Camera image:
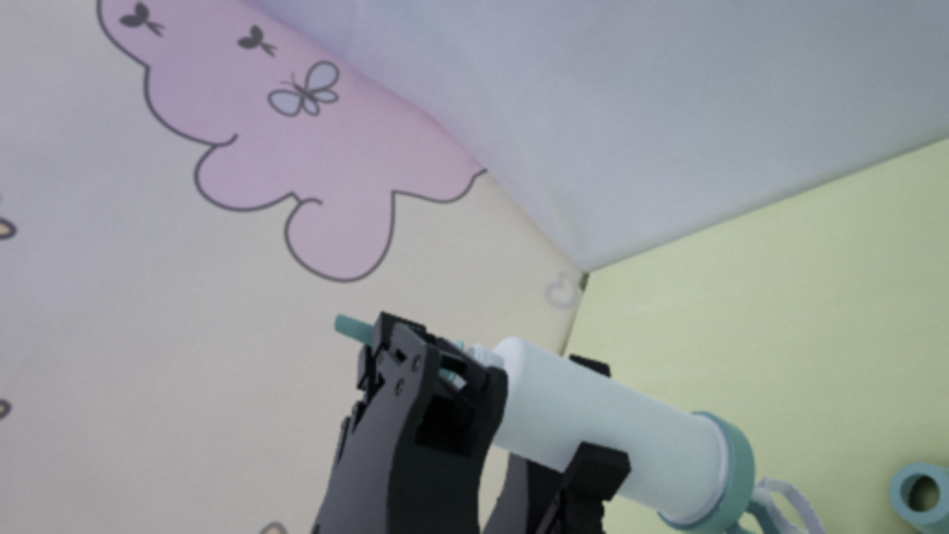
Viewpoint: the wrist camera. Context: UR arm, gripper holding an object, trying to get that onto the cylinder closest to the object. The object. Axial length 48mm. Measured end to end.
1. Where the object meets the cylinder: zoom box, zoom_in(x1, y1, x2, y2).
zoom_in(360, 250, 570, 460)
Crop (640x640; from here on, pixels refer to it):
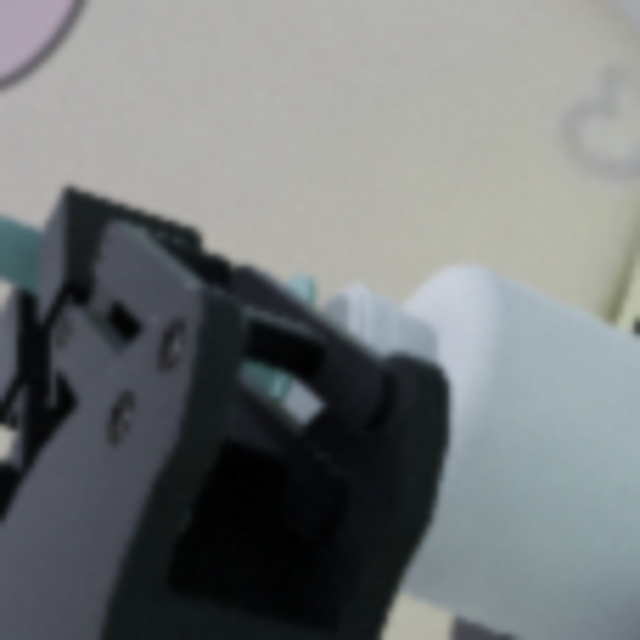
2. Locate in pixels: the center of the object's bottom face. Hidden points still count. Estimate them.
[278, 356]
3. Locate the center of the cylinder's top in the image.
[310, 370]
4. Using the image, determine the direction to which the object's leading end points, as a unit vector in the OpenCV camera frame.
[0.89, 0.39, 0.24]
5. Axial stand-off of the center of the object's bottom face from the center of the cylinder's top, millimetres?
4.7 mm
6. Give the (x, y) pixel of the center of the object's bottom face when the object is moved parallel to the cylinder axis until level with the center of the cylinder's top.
[310, 370]
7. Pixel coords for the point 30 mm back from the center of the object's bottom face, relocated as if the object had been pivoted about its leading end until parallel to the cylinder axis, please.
[64, 261]
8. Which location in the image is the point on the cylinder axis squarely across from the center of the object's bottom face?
[278, 356]
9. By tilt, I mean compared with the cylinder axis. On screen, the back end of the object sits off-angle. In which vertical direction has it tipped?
Down
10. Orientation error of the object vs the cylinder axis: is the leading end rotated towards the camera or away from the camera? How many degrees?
away, 2°
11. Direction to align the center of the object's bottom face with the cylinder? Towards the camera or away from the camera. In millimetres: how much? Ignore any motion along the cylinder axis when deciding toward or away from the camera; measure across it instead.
Unclear from this view: somewhere between 3.0 mm towards and 9.0 mm away. A closer look or another angle would help.
